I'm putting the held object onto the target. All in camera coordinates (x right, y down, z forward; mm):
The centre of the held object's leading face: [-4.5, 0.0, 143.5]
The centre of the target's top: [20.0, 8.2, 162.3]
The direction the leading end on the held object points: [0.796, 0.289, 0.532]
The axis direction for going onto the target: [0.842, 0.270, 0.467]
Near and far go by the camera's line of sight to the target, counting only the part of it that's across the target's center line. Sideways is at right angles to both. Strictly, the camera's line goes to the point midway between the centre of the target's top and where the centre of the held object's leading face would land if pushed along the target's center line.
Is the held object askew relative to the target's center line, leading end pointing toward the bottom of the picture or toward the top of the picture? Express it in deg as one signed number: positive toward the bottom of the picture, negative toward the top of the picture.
2

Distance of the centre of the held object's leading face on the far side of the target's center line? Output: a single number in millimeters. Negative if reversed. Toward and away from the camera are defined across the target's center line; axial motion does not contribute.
-4.6

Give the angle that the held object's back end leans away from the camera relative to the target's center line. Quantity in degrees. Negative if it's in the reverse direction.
-4
